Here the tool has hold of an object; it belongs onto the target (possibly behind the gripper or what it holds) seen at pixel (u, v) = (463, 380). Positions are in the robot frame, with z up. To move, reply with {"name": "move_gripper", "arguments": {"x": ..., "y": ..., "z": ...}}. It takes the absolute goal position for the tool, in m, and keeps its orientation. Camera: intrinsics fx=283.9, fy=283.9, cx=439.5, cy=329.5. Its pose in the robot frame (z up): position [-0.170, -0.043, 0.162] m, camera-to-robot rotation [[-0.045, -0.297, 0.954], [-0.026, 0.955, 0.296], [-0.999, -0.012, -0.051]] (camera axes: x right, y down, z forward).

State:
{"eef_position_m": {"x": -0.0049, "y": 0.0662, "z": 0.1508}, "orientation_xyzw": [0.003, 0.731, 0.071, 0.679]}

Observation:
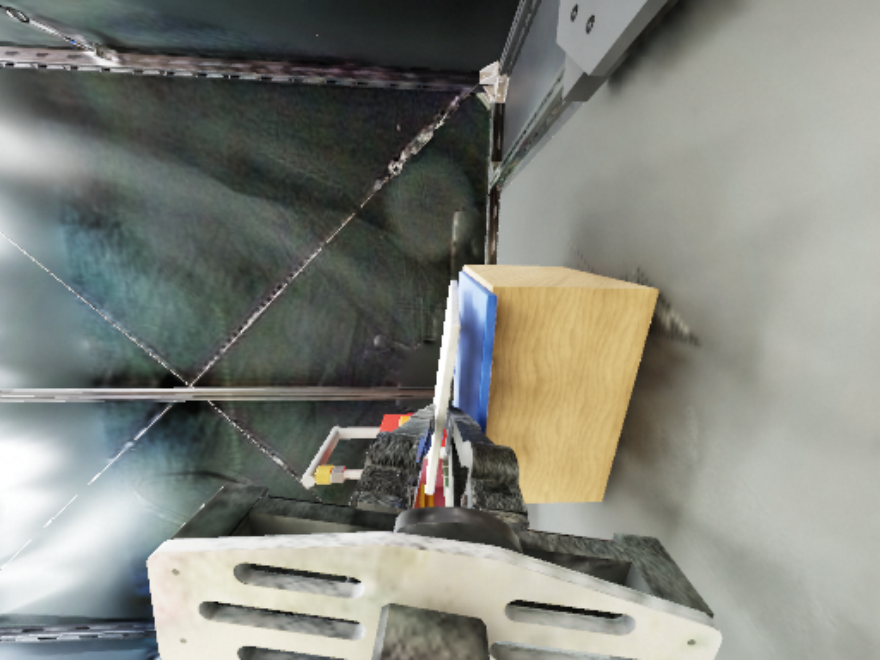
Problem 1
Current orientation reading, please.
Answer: [0.003, 0.731, 0.071, 0.679]

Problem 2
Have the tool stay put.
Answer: {"name": "move_gripper", "arguments": {"x": -0.0049, "y": 0.0662, "z": 0.1508}}
